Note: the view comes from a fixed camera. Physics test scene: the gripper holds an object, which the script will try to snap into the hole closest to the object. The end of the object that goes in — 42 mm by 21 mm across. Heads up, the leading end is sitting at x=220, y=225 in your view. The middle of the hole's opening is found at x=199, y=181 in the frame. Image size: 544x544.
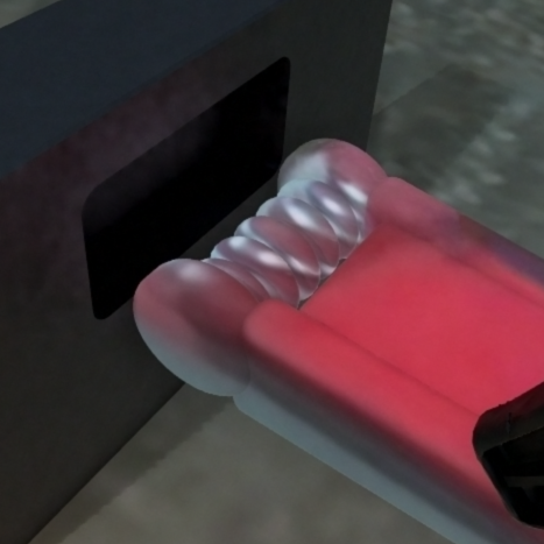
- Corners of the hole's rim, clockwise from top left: x=78, y=198, x=292, y=50, x=281, y=169, x=95, y=328
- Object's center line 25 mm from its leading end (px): x=358, y=306
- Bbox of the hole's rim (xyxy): [78, 50, 292, 328]
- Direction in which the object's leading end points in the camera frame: [-0.86, -0.49, 0.13]
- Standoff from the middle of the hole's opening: 3 mm
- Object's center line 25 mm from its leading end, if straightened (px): x=360, y=298
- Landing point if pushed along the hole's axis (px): x=205, y=217

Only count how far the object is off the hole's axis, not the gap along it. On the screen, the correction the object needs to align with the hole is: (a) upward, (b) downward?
(a) upward

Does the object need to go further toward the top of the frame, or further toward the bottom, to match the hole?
Further toward the top

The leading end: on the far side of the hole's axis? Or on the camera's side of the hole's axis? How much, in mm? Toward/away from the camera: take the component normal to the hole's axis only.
7 mm to the far side

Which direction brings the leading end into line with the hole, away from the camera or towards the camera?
Towards

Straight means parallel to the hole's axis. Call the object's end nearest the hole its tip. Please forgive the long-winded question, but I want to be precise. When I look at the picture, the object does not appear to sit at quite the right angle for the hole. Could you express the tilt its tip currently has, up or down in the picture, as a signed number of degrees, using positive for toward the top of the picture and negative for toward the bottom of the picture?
+3°

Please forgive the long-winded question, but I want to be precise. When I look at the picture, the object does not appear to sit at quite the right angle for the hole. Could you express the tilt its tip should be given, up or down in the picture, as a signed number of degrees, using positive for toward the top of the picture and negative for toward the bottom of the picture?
-3°

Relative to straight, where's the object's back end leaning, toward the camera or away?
It's leaning away from the camera.

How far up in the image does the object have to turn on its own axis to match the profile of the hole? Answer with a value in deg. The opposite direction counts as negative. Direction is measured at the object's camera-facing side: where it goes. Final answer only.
1
